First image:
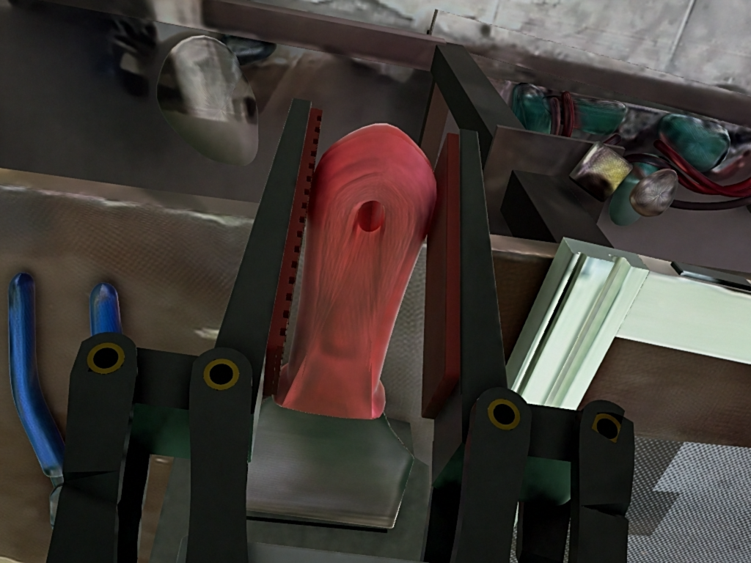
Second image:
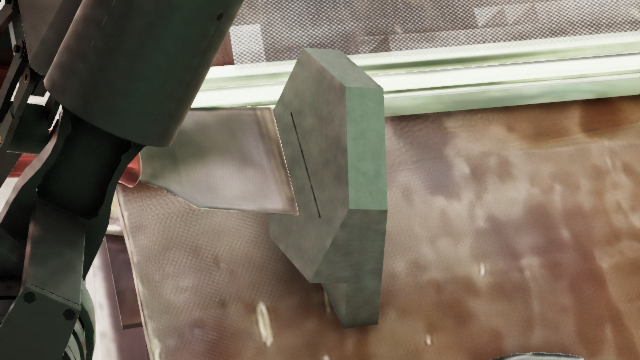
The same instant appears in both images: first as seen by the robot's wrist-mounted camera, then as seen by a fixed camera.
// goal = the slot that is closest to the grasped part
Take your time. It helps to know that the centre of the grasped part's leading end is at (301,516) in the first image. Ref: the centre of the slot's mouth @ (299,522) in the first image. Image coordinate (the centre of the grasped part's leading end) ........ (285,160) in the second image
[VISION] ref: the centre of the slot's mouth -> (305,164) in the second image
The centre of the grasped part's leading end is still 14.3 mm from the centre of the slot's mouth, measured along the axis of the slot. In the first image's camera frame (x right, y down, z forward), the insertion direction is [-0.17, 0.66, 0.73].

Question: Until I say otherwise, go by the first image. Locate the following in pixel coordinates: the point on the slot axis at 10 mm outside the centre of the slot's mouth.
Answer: (301,513)

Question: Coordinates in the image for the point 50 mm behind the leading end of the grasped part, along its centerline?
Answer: (313,462)

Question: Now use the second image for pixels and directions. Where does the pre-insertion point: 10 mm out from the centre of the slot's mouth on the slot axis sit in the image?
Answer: (290,163)

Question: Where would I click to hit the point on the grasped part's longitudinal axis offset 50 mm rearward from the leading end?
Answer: (207,158)

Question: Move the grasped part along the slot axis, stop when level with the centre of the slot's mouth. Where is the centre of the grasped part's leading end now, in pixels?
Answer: (306,161)

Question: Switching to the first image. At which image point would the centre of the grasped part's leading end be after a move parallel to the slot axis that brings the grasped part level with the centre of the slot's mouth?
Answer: (298,529)

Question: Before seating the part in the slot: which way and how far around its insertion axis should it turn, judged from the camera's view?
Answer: counterclockwise 2°

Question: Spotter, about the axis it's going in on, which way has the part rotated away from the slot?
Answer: Clockwise

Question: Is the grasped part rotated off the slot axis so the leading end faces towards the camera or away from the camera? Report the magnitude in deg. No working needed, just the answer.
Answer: Towards, 1°

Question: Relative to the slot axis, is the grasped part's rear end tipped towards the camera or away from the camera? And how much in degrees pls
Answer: Away, 1°

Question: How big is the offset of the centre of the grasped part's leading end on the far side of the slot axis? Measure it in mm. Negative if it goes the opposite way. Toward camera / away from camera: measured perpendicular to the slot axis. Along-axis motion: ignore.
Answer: -2.9

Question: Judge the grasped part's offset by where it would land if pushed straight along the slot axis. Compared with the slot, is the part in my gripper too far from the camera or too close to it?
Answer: It's too close to the camera.

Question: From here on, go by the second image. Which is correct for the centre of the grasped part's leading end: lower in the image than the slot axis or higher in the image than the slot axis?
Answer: Higher

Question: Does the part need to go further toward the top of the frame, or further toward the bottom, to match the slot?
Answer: Further toward the bottom
